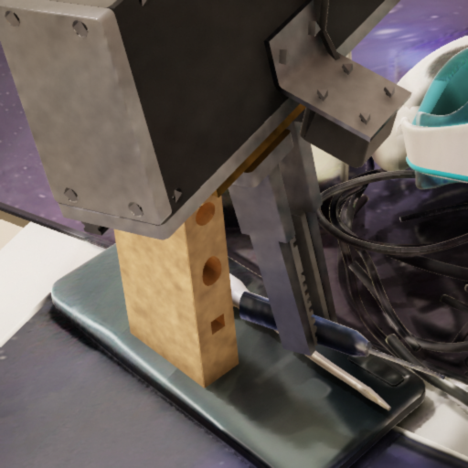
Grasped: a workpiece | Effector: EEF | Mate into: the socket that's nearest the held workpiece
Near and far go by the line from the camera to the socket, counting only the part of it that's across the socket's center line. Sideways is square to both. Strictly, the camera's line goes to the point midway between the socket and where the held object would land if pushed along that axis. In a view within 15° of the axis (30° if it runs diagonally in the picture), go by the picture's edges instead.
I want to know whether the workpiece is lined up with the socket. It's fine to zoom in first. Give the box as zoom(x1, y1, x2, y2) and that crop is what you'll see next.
zoom(150, 200, 370, 420)
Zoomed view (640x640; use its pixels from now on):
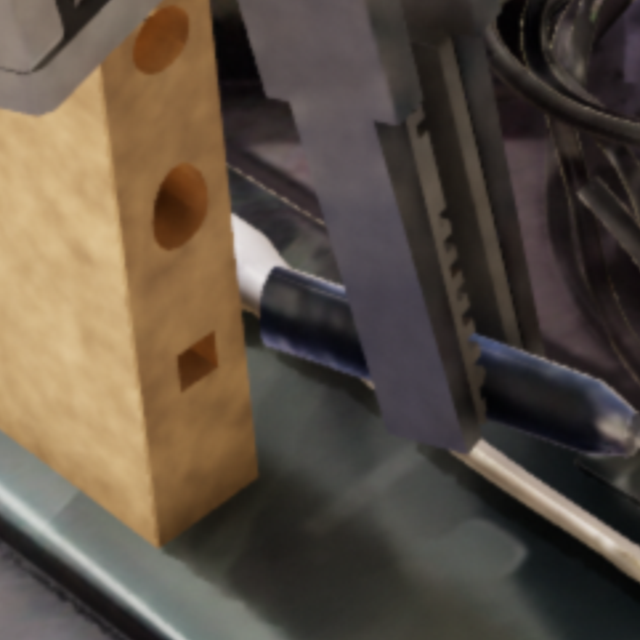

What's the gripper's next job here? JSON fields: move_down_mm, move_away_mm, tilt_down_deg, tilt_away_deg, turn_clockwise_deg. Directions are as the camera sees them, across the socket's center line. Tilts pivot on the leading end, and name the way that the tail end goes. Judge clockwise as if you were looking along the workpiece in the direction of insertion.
{"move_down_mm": -4.0, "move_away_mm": -5.8, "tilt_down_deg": 13, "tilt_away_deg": -7, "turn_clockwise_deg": 0}

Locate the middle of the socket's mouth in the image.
(180, 205)

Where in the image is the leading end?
(271, 303)

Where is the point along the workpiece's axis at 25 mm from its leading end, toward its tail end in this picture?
(434, 360)

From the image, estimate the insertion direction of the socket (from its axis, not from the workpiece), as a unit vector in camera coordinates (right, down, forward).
[-0.68, -0.43, 0.59]

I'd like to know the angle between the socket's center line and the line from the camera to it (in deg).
54

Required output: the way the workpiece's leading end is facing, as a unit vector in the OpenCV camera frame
[-0.84, -0.27, 0.47]

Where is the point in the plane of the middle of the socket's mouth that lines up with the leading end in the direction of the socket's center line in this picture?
(184, 245)

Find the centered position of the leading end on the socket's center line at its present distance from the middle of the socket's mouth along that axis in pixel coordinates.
(267, 264)

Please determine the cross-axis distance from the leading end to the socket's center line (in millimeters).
7.0
